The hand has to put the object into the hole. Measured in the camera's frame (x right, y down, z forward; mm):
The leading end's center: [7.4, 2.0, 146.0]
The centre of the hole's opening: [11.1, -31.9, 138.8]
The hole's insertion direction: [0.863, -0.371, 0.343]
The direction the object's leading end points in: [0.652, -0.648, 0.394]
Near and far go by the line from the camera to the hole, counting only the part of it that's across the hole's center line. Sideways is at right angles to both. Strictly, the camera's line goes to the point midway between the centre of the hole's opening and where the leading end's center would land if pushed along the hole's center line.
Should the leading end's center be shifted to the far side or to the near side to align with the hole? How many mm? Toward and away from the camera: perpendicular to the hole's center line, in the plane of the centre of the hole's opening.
10 mm to the near side
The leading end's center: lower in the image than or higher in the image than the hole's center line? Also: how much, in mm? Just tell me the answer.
31 mm lower
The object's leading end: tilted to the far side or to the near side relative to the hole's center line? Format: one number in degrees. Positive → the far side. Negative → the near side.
6
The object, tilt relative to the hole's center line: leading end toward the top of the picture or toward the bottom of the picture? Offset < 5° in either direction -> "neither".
Up
